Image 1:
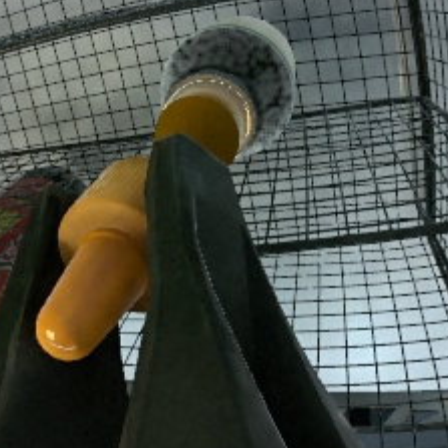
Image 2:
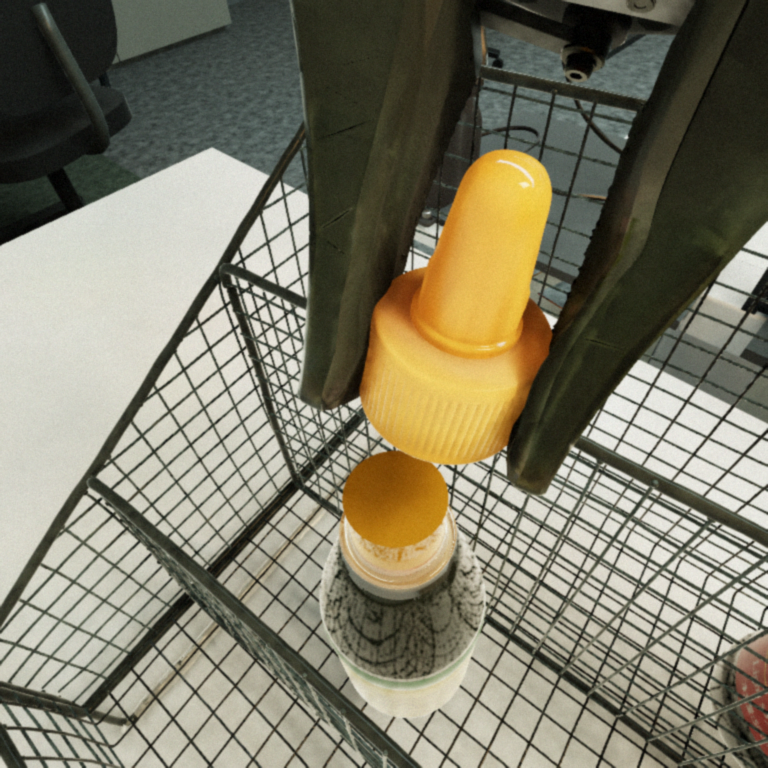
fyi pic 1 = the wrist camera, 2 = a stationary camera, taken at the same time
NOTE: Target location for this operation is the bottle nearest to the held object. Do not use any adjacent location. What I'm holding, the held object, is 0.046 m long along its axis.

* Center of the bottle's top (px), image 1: (196, 138)
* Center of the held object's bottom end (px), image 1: (151, 214)
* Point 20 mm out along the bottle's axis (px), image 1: (181, 159)
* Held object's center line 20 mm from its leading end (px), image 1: (116, 262)
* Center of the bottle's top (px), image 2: (395, 495)
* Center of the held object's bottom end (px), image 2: (440, 395)
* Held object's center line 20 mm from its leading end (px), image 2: (465, 317)
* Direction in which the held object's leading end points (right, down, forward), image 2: [-0.11, 0.63, 0.77]
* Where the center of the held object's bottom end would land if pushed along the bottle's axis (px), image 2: (435, 483)
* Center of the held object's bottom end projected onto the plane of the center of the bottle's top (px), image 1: (182, 167)
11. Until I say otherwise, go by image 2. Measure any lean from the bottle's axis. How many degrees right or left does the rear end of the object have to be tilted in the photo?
9° left.
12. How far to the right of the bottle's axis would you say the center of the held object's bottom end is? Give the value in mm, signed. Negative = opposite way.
+9.7
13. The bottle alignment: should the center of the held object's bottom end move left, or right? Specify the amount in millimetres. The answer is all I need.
9.7 mm left
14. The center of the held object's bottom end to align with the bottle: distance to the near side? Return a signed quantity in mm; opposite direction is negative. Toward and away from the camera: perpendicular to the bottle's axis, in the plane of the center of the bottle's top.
+3.3
